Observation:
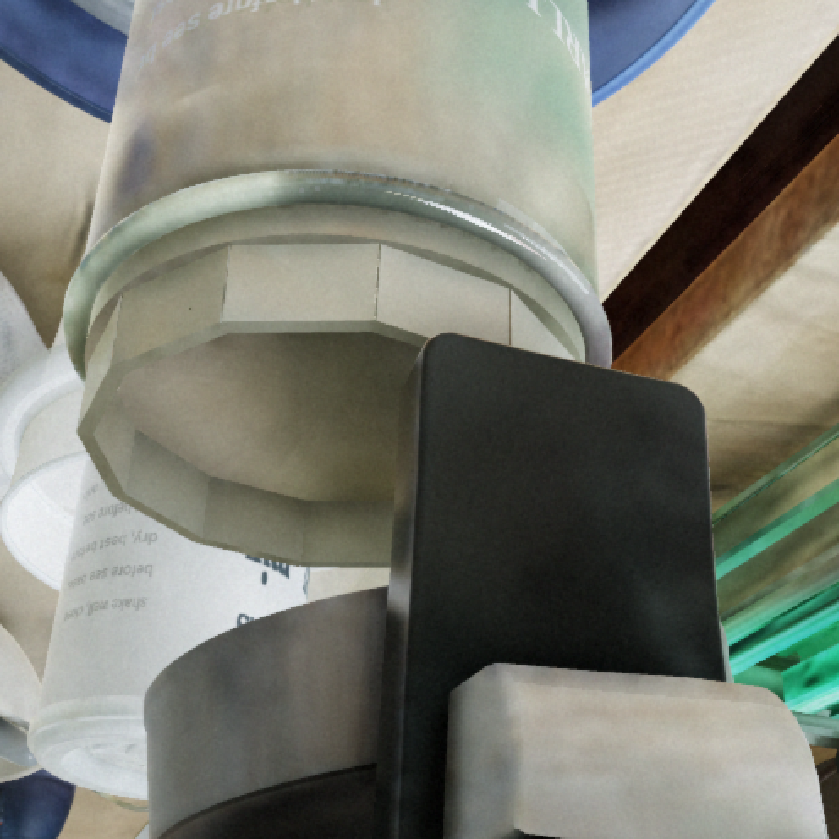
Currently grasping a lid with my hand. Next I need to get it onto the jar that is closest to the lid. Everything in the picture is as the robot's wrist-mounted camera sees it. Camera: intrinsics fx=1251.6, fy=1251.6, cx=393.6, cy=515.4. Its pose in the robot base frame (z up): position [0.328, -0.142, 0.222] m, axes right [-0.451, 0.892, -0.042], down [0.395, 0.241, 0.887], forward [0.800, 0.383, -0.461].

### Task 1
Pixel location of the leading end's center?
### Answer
(435, 688)
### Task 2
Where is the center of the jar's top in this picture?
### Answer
(330, 465)
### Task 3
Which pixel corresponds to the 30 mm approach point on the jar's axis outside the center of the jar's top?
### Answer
(305, 802)
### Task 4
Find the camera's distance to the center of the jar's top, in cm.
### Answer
11.1 cm
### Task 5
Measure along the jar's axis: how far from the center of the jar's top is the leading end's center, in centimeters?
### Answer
1.76 cm
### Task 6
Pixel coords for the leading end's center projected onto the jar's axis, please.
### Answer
(316, 652)
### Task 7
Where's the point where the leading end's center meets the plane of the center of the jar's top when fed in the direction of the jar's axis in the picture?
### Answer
(440, 509)
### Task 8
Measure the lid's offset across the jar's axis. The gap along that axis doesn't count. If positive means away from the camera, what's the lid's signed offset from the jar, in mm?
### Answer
+7.3 mm
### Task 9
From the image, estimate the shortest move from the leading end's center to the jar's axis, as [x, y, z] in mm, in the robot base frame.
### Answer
[-2.3, -12.3, 0.0]
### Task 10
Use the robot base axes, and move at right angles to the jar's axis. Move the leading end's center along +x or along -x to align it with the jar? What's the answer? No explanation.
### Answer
-x
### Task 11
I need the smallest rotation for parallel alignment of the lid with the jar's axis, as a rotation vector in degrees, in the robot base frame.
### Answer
[9, 2, 0]
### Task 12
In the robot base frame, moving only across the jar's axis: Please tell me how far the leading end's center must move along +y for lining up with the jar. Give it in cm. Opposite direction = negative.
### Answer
-1.23
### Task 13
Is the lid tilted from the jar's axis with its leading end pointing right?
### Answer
no
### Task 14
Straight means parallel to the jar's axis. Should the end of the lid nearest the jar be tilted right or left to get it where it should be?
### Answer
right
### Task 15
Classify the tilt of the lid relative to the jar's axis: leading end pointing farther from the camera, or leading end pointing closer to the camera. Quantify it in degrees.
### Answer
1.4° closer
